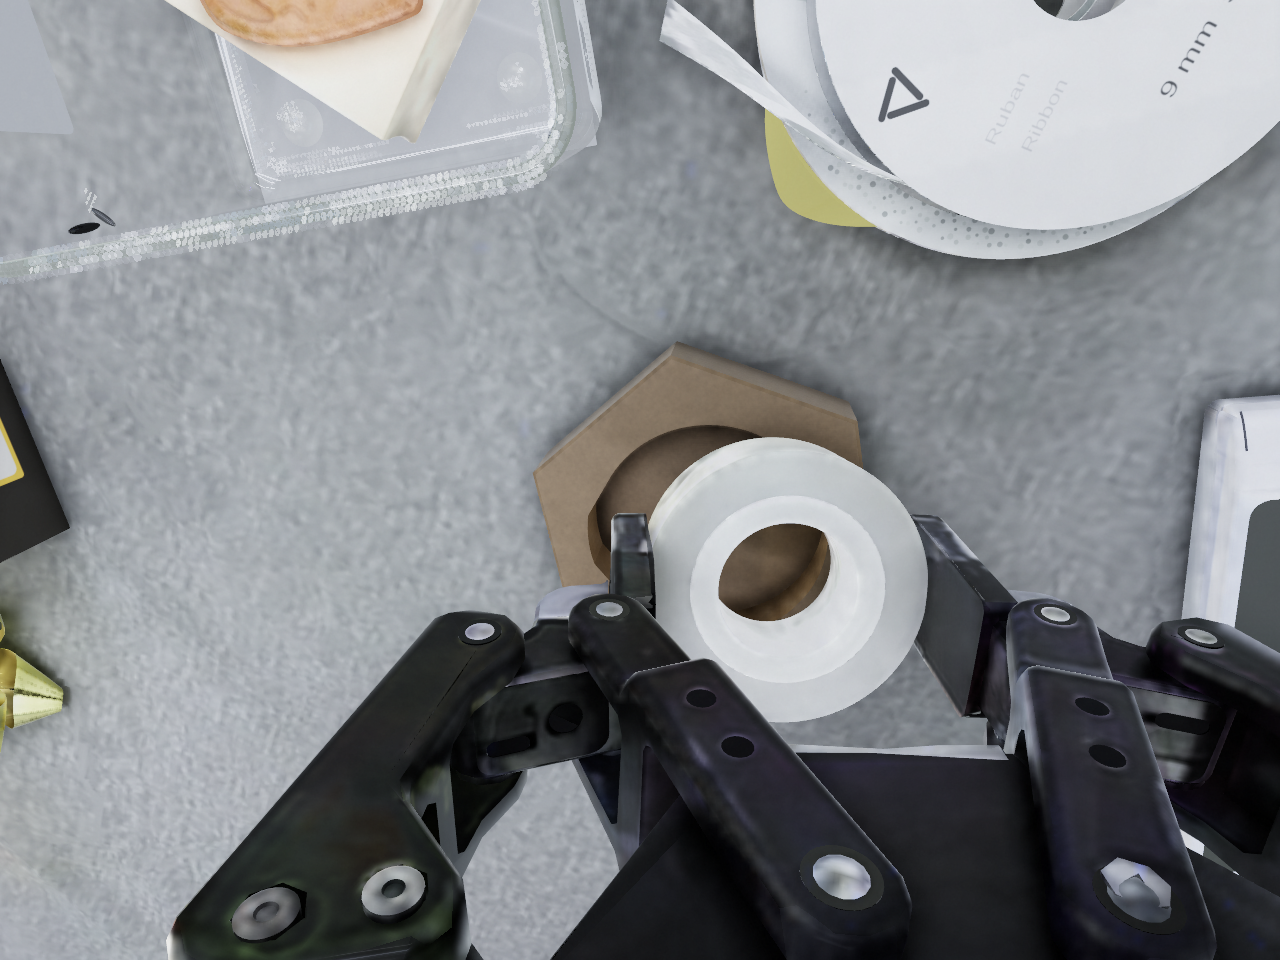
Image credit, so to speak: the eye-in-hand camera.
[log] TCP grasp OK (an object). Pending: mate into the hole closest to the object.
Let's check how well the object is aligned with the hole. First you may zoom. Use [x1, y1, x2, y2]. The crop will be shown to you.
[430, 260, 1110, 940]
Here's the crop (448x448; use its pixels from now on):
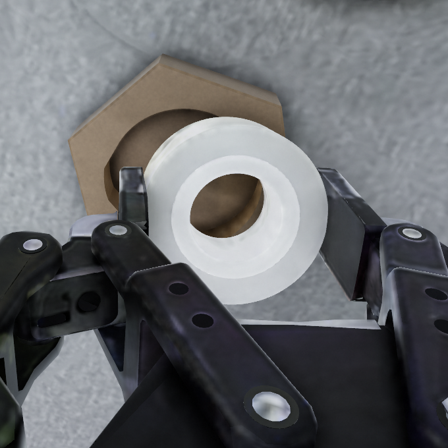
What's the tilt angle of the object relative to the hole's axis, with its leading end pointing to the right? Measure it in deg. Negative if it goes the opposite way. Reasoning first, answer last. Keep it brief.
Leading end at [219, 199]
10 mm back along its center line: [225, 208]
If it were straight, that would be at [220, 213]
The difference has a component of 5.0 px to the right
At about 3.35 px/mm, that's 5.0 / 3.35 = 1.5 mm
Its rear end leans asin(1.5 / 10) = 9° that way, so its leading end points to the left
Final answer: -9
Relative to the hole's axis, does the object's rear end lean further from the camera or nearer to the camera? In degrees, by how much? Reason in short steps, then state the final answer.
Leading end at [219, 199]
10 mm back along its center line: [225, 208]
If it were straight, that would be at [220, 213]
The difference has a component of 5.2 px nearer to the camera
At about 2.98 px/mm, that's 5.2 / 2.98 = 1.7 mm
Its rear end leans asin(1.7 / 10) = 10° that way, so its leading end points further from the camera
Final answer: nearer, 10°
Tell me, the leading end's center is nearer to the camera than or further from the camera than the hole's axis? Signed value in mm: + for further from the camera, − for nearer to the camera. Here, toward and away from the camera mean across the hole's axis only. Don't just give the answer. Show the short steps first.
Leading end at [219, 199], hole at [181, 181]
Gap along the axis ≈ 18.3 mm
Pushed straight in, it lands at [218, 176]
Its miss has a component of 6.8 px nearer to the camera
Scale that way ≈ 2.6 px/mm
Offset = 6.8 / 2.6 = 2.6 mm
Final answer: -2.6
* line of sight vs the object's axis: 19°
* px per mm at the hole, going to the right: 2.8
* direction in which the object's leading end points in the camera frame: [-0.03, -0.18, 0.98]
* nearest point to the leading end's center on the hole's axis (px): [178, 204]
